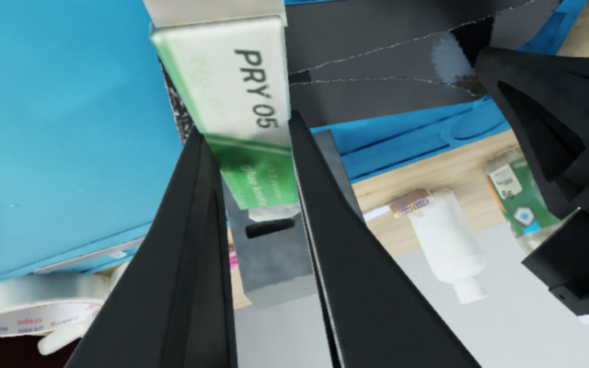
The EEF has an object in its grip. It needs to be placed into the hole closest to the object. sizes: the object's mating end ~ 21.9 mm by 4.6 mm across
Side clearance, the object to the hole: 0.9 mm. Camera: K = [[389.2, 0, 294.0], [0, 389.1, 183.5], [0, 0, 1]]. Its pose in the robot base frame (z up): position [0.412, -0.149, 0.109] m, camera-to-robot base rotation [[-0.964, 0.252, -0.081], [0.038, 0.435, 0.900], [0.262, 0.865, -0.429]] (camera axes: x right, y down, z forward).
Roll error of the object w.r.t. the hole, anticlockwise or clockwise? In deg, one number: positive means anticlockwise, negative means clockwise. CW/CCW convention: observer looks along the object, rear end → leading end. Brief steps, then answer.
Across its leading end, its midline runs from (256, 222) to (293, 217)
Matched to the hole, that would run from (257, 224) to (292, 214)
So it's rolled about 7° clockwise
Answer: -7

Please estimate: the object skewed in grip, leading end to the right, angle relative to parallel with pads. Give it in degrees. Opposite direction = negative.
-1

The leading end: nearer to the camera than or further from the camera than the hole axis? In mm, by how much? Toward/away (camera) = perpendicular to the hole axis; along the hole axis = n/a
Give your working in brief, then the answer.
Leading end at (274, 219), hole at (270, 226)
Gap along the axis ≈ 23.6 mm
Pushed straight in, it lands at (279, 237)
Its miss has a component of 13.3 px nearer to the camera
Scale that way ≈ 2.06 px/mm
Offset = 13.3 / 2.06 = 6.5 mm
Answer: 6.5 mm nearer

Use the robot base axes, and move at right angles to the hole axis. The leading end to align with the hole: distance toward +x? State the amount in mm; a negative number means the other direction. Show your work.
Move to the right ≈ -2.4 mm, along [-1.00, 0.00, 0.00]
Move further from the camera ≈ 6.4 mm, along [0.00, 0.00, -1.00]
x: -2.4 × -1.0 + 6.4 × 0.0 = 2.4 mm
Answer: 2.4

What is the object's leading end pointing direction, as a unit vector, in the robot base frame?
[-0.01, 1.00, 0.00]

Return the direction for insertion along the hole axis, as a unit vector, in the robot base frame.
[0.00, 1.00, 0.00]

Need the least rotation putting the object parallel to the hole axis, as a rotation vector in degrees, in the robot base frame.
[0, 0, 0]

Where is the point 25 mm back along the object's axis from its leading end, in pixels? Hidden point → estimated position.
(268, 194)

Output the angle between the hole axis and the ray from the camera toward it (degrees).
20

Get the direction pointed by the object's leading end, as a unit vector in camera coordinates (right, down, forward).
[0.04, 0.43, 0.90]

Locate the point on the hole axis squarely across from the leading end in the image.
(265, 206)

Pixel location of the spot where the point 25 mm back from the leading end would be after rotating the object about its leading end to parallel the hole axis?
(268, 194)

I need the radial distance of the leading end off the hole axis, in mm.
6.9
